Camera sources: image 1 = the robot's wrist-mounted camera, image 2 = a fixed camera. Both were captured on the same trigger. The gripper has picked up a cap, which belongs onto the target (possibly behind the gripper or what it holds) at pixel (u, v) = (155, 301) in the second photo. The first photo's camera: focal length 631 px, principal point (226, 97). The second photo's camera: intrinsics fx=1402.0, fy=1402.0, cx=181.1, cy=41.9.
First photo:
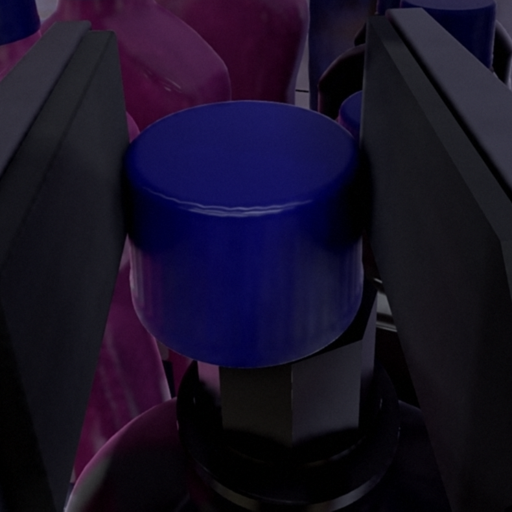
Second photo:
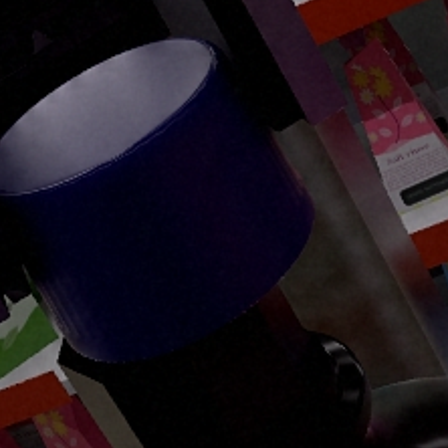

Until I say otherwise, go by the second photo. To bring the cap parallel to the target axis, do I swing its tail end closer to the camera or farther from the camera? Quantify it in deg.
Closer, 1 degree
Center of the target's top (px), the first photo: (284, 291)
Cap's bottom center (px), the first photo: (246, 279)
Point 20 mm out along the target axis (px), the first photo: (283, 150)
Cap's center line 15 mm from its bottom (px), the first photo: (242, 175)
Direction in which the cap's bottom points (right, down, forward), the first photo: [0.04, 0.92, 0.40]
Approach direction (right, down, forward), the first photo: [0.05, 0.92, 0.38]
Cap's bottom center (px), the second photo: (188, 263)
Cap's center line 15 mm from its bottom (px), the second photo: (116, 145)
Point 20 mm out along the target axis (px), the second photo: (59, 145)
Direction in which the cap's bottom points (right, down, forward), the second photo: [0.46, 0.82, 0.34]
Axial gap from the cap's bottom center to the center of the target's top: 1.9 mm
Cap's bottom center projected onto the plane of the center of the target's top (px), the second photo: (196, 277)
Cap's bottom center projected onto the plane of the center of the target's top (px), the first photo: (246, 291)

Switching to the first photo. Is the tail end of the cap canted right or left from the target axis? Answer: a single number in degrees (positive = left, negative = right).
0

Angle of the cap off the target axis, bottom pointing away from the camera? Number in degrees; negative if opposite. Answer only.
+1
